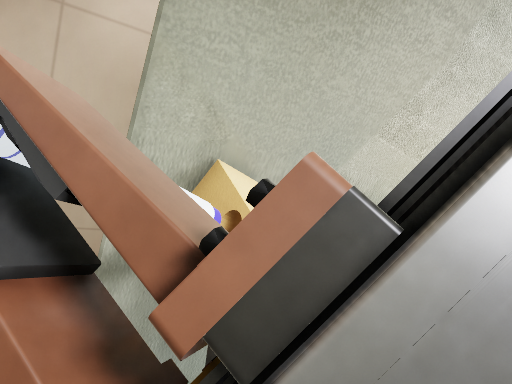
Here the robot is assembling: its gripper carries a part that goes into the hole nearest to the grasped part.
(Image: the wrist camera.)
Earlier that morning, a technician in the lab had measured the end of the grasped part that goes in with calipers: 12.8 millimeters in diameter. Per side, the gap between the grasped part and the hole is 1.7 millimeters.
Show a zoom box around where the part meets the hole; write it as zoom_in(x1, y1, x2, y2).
zoom_in(160, 180, 260, 280)
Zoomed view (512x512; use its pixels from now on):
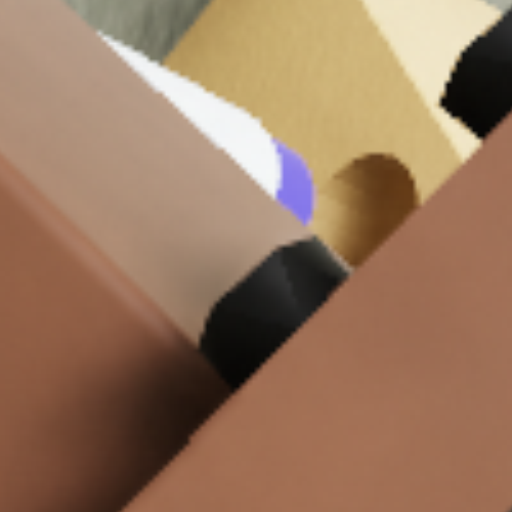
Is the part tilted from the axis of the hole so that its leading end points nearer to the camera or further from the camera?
Further
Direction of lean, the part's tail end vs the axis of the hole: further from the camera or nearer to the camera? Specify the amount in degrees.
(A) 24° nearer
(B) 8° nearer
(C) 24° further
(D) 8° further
A
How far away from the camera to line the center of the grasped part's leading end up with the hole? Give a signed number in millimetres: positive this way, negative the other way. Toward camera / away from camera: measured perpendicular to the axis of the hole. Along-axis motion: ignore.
-2.1
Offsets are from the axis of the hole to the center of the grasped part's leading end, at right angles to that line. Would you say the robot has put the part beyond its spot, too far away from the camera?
Yes
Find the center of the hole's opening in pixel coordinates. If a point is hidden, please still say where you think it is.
x=353, y=240
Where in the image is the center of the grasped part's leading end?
x=258, y=205
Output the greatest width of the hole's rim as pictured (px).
188 px
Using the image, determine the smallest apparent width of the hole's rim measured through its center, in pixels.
113 px
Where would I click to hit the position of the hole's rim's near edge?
x=407, y=264
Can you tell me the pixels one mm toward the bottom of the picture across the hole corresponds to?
11.5
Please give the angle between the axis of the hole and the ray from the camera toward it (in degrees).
53°
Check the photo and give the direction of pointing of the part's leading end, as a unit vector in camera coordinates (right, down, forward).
[0.36, 0.29, 0.88]
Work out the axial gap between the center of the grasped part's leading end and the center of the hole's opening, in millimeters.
9.3 mm
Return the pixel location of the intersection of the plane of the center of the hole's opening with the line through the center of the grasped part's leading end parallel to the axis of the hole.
x=338, y=240
